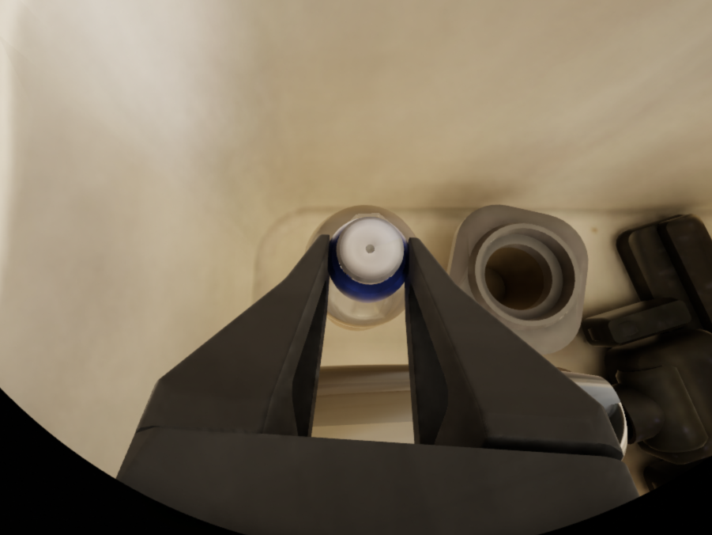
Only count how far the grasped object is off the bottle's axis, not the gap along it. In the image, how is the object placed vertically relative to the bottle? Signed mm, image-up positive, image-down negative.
-9.4 mm

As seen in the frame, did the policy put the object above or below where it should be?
Below

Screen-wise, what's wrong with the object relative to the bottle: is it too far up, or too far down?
It's too far down on the screen.

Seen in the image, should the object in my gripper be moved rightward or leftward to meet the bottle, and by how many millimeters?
Rightward, 1.2 mm

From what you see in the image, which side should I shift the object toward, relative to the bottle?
The right

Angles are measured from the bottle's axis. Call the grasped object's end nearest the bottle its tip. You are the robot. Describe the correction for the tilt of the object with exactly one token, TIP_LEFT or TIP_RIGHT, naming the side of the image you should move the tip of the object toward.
TIP_LEFT

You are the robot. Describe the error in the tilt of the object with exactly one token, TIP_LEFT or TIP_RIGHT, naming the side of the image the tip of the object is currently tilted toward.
TIP_RIGHT

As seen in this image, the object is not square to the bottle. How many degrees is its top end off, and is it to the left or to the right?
2 degrees, to the left

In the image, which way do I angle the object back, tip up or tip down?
Tip down

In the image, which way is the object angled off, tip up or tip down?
Tip up
